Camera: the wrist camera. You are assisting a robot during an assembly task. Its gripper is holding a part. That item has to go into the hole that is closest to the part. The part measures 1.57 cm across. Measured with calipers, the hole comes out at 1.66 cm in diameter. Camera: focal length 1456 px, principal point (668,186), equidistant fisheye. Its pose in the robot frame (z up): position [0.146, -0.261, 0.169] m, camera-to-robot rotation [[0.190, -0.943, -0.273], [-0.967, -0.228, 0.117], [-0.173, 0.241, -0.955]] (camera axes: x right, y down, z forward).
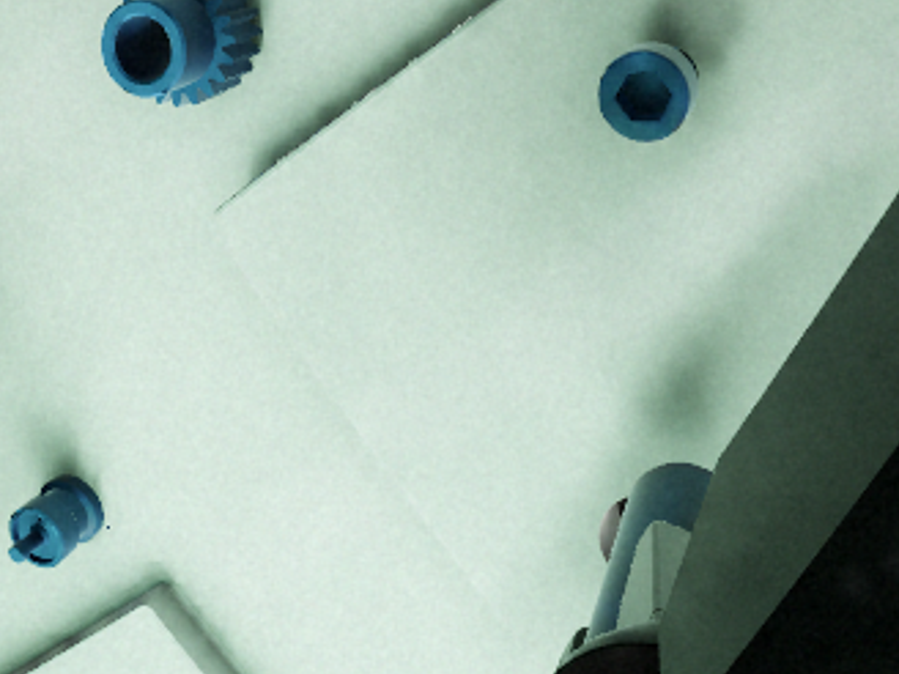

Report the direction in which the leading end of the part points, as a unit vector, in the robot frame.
[0.04, 0.06, -1.00]

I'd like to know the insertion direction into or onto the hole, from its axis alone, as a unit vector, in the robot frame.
[0.00, 0.00, -1.00]

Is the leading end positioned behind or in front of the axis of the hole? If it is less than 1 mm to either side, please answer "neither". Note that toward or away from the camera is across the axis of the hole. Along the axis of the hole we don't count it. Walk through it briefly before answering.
Leading end at (682,509), hole at (651,541)
Gap along the axis ≈ 13.8 mm
Pushed straight in, it lands at (697,468)
Its miss has a component of 84.4 px toward the viewer
Scale that way ≈ 5.68 px/mm
Offset = 84.4 / 5.68 = 14.9 mm
Answer: In front

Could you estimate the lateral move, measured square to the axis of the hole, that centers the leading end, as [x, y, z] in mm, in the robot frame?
[-14.4, 4.4, 0.0]

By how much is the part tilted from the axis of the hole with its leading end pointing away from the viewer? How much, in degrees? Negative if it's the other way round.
-2

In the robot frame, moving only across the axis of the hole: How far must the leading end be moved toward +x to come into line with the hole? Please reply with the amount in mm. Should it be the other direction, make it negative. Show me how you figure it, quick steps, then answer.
Move to the right ≈ -2.5 mm, along [-0.13, -0.99, 0.00]
Move away from the viewer ≈ 14.9 mm, along [-0.99, 0.13, 0.00]
x: -2.5 × -0.13 + 14.9 × -0.99 = -14.4 mm
Answer: -14.4

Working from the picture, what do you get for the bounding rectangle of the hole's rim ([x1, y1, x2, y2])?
[599, 493, 704, 588]

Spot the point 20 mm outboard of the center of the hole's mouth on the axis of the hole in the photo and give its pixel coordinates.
(626,605)

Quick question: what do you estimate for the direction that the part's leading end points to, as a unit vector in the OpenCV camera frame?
[0.12, -0.29, 0.95]

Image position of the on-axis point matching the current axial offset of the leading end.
(634,584)
